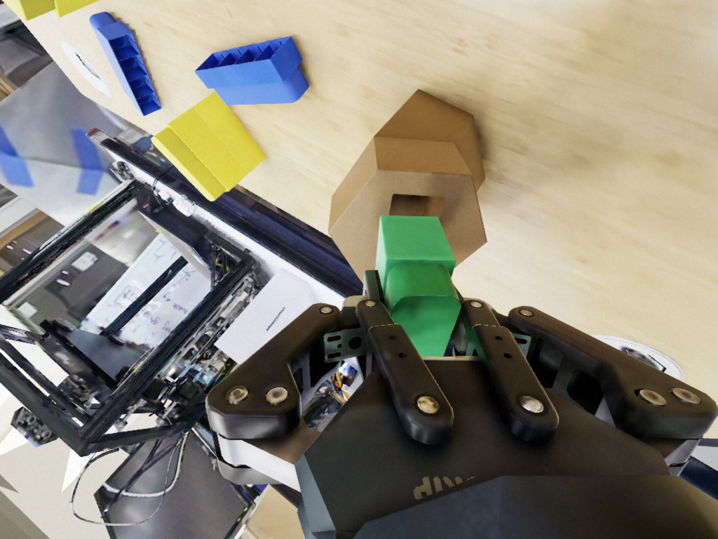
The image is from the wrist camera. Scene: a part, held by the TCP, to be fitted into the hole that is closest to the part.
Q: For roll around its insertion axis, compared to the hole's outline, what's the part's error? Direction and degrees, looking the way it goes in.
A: Counterclockwise 2°
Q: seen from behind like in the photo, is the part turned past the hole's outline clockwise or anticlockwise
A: anticlockwise
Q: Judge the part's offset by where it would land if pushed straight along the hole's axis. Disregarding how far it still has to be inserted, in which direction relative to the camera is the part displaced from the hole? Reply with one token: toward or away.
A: toward
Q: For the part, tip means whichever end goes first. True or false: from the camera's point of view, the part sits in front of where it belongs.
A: True
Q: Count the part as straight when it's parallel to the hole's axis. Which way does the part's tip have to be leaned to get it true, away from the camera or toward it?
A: Toward
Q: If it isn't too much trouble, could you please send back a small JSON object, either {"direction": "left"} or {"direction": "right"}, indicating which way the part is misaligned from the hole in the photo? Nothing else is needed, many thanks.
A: {"direction": "left"}
